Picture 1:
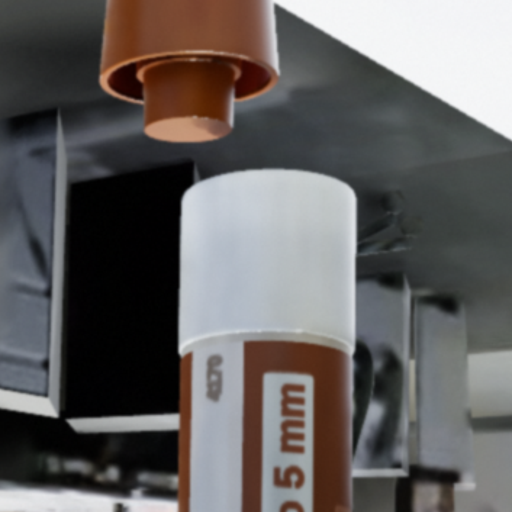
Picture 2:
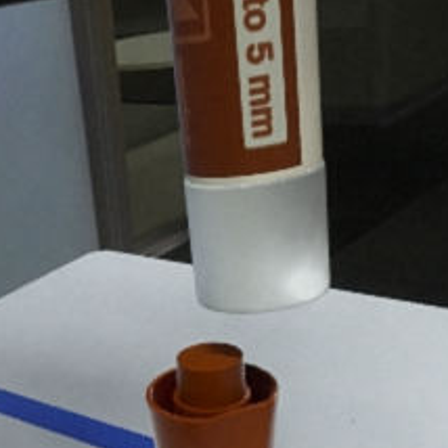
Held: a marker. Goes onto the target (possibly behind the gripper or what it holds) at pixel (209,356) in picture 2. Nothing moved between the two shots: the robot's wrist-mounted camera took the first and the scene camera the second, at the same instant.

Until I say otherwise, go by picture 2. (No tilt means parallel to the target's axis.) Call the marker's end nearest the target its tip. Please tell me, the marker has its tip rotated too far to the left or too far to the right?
Too far to the right.
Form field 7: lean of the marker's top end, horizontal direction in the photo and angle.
Left, 2.8°
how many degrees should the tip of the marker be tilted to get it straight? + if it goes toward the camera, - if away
-4.8°
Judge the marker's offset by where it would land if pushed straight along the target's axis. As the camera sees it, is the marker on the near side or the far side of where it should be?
the far side
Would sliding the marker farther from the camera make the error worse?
Yes
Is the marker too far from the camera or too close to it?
Too far from the camera, by 3.6 mm.
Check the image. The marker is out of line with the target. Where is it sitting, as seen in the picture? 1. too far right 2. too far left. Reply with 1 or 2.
1
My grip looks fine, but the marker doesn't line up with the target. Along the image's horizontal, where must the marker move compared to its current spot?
To the left of it.
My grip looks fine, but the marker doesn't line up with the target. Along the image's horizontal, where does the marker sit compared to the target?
To the right of it.
